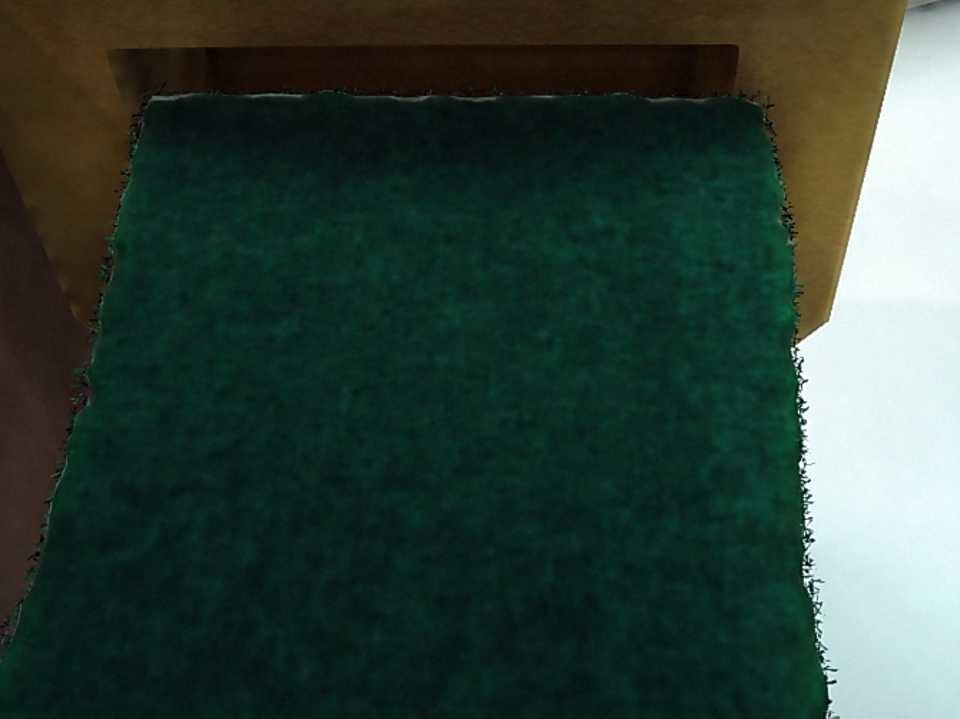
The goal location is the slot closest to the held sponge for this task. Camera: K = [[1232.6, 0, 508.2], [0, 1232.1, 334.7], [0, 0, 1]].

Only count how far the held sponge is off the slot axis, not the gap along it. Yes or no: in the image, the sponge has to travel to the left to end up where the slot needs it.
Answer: Yes
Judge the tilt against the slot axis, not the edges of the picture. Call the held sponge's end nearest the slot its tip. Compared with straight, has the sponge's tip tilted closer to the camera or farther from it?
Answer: Closer to the camera.
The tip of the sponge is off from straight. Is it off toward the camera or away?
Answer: toward
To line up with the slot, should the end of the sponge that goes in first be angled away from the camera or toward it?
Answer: away
